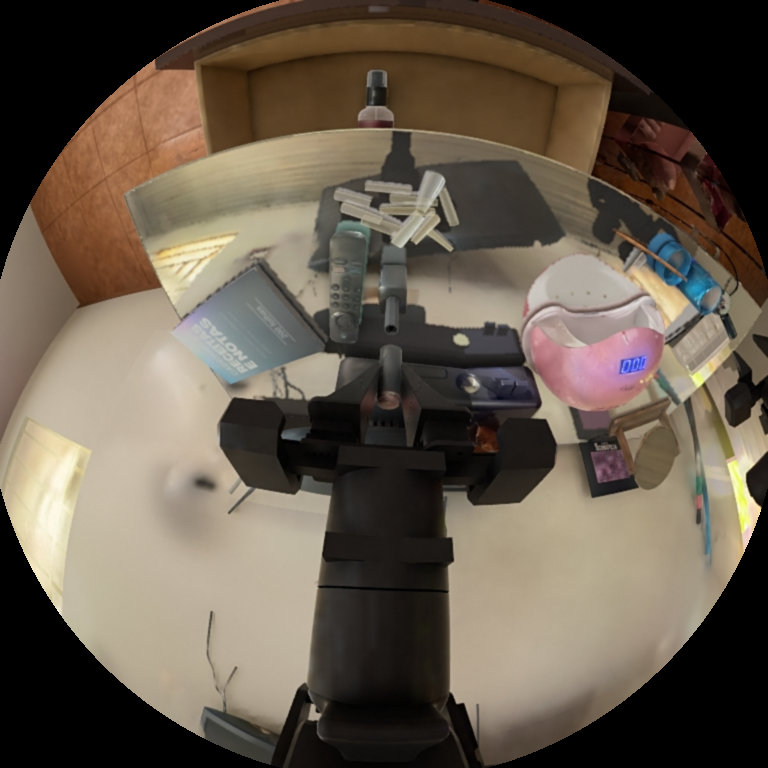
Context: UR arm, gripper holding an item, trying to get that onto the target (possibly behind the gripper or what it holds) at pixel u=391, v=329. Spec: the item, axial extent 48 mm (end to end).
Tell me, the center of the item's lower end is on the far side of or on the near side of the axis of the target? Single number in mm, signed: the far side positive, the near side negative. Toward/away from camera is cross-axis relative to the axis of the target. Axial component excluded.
1.7
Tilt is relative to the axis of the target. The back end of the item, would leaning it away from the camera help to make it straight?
No
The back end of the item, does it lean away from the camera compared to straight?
Yes
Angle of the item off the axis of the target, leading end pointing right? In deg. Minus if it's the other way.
0.6
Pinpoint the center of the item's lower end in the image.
(391, 350)
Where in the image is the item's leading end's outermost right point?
(401, 351)
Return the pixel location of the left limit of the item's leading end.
(380, 350)
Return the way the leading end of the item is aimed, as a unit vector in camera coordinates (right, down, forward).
[0.06, -0.87, 0.49]
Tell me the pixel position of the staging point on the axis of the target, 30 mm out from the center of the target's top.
(390, 355)
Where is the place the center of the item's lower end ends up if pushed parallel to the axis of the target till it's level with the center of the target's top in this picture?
(391, 331)
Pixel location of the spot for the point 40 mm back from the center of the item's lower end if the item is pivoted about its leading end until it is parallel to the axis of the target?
(389, 392)
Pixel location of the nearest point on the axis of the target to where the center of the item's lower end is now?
(390, 349)
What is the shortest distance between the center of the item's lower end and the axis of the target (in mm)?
1.8 mm
